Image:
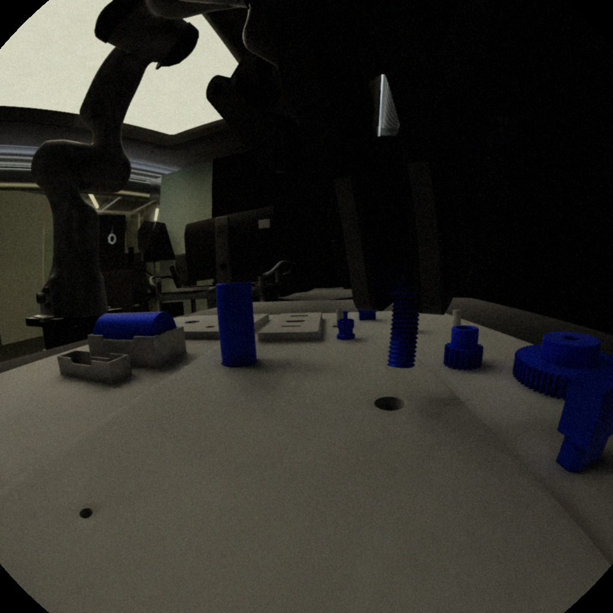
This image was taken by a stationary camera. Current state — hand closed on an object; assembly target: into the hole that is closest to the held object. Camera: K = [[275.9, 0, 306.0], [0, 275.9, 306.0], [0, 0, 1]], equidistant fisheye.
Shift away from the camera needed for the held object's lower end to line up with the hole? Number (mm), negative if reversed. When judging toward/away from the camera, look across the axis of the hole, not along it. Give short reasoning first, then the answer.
Lower end at (400, 365), hole at (390, 403)
Gap along the axis ≈ 10.8 mm
Pushed straight in, it lands at (398, 399)
Its miss has a component of 3.6 px further from the camera
Scale that way ≈ 1.46 px/mm
Offset = 3.6 / 1.46 = 2.5 mm
Final answer: -2.5
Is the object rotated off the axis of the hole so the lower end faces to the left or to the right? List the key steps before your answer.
Lower end at (400, 365)
20 mm back along its center line: (406, 296)
If it were straight, that would be at (401, 295)
The difference has a component of 5.3 px to the right
At about 3.49 px/mm, that's 5.3 / 3.49 = 1.5 mm
Its back end leans asin(1.5 / 20) = 4° that way, so its lower end points to the left
Final answer: left
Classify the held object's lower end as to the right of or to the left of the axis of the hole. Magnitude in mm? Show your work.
Lower end at (400, 365), hole at (390, 403)
Gap along the axis ≈ 10.8 mm
Pushed straight in, it lands at (398, 399)
Its miss has a component of 8.4 px to the right
Scale that way ≈ 3.34 px/mm
Offset = 8.4 / 3.34 = 2.5 mm
Final answer: right, 2.5 mm
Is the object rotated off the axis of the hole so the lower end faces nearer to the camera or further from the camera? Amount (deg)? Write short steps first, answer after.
If it were straight, the object would be seen about 71° from end-on
It's seen about 81° from end-on
Its back end leans 81 - 71 = 10° further from the camera, so its lower end points nearer to the camera
Final answer: nearer, 10 degrees
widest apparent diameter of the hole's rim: 30 px
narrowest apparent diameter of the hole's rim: 13 px
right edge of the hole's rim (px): (405, 403)
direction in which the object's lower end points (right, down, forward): [-0.08, 1.00, -0.03]
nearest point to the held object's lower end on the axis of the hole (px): (391, 368)
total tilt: 11 degrees
